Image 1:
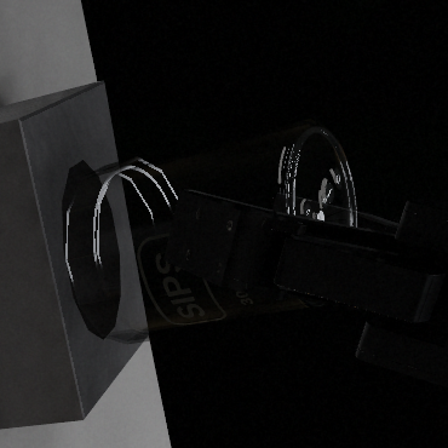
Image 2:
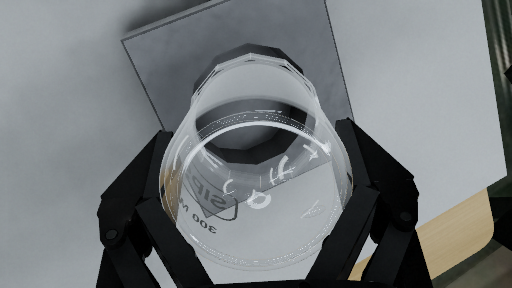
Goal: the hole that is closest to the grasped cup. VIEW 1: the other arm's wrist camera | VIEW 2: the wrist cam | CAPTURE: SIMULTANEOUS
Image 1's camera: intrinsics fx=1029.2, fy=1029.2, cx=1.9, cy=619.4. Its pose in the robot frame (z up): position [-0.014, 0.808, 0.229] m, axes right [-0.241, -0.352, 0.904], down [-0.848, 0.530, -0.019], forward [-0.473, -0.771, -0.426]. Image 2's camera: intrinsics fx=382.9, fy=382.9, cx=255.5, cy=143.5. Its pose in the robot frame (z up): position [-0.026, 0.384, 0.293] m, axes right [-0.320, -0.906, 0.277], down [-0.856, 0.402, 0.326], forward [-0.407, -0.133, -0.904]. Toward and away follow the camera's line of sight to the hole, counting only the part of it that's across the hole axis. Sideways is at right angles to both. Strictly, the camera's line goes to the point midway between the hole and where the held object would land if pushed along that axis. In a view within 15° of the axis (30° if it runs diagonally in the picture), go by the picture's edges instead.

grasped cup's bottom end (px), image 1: [116, 256]
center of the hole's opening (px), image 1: [93, 251]
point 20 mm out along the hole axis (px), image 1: [135, 244]
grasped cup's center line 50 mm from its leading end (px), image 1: [215, 235]
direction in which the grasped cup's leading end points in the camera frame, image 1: [-0.76, -0.05, 0.65]
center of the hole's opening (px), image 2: [252, 107]
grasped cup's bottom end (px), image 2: [255, 118]
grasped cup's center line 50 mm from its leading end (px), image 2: [255, 148]
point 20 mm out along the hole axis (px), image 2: [261, 115]
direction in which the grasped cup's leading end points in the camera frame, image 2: [0.00, -0.35, 0.94]
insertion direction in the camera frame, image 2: [-0.28, -0.33, 0.90]
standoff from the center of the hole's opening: 10.8 mm
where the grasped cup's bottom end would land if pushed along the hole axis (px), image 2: [250, 113]
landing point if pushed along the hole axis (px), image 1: [93, 260]

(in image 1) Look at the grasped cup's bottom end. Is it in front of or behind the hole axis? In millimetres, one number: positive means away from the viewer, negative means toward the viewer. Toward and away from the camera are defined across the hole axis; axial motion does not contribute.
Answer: -1.6

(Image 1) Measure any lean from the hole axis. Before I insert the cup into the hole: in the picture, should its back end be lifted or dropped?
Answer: Dropped

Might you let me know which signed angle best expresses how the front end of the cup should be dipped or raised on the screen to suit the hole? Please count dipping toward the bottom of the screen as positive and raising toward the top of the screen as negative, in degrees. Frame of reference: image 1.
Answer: -1.8°

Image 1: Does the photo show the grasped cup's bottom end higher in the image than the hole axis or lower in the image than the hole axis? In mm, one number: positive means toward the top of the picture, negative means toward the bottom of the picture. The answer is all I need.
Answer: -3.8

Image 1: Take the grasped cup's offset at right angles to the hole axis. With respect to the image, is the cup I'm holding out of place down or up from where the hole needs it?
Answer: down

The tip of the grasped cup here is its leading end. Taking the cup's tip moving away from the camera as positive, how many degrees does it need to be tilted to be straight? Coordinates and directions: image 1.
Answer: -15.9°

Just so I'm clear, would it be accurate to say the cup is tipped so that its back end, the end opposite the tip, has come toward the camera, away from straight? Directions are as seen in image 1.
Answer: Yes
